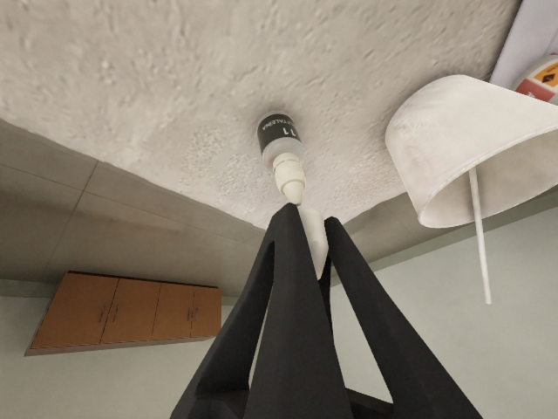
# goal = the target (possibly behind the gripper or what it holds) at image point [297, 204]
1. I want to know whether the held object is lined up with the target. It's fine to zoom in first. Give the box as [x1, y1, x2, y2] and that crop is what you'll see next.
[240, 160, 340, 260]
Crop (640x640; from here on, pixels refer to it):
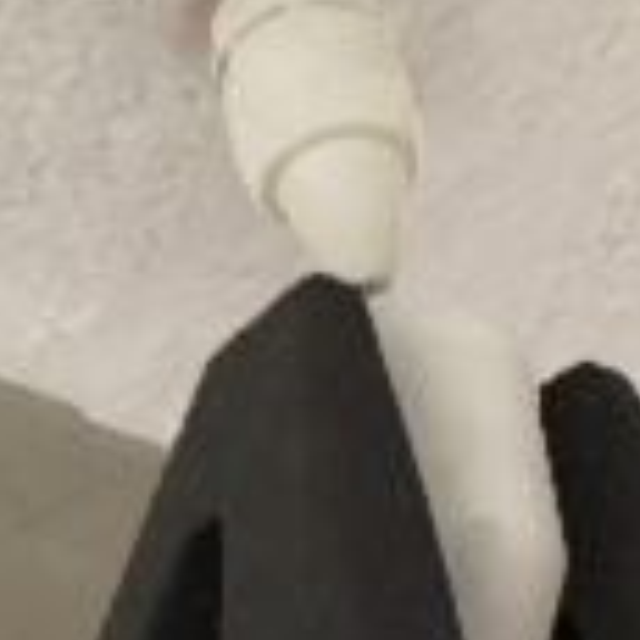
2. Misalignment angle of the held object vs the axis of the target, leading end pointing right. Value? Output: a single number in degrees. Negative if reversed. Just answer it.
6.3
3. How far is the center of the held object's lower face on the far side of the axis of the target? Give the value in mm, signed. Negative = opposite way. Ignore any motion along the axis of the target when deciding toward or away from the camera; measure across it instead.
5.4
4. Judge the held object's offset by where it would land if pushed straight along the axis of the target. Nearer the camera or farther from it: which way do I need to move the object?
Nearer the camera.
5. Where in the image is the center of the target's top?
(370, 288)
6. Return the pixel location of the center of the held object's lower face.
(389, 380)
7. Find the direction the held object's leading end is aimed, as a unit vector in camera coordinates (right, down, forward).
[-0.05, -0.82, 0.56]
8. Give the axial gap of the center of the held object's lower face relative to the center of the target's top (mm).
4.0 mm
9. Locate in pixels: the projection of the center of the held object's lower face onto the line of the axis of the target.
(383, 337)
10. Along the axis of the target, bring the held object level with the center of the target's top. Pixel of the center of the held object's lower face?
(376, 332)
